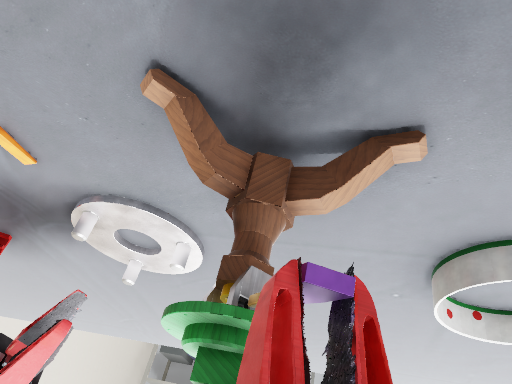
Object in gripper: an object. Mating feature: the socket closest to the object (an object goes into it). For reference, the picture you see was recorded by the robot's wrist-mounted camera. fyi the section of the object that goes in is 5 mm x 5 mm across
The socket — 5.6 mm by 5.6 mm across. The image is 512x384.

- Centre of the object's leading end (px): [251, 301]
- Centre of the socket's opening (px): [243, 303]
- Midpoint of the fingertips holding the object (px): [319, 274]
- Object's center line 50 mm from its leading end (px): [296, 289]
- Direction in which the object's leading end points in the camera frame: [-0.32, 0.34, 0.88]
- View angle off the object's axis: 19°
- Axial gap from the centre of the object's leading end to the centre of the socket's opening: 5.4 mm
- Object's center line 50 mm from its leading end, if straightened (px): [332, 277]
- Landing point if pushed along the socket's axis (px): [244, 303]
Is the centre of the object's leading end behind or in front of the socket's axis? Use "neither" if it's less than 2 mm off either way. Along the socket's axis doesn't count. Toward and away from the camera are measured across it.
neither
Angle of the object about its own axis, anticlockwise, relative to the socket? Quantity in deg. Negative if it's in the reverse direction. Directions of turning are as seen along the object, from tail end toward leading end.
4
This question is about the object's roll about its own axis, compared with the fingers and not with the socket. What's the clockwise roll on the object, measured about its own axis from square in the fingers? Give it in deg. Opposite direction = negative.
1
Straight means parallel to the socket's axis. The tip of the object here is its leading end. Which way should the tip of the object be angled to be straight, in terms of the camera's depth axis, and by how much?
Toward the camera, 19°
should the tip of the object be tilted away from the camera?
no
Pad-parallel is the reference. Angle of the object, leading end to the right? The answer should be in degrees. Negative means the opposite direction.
0
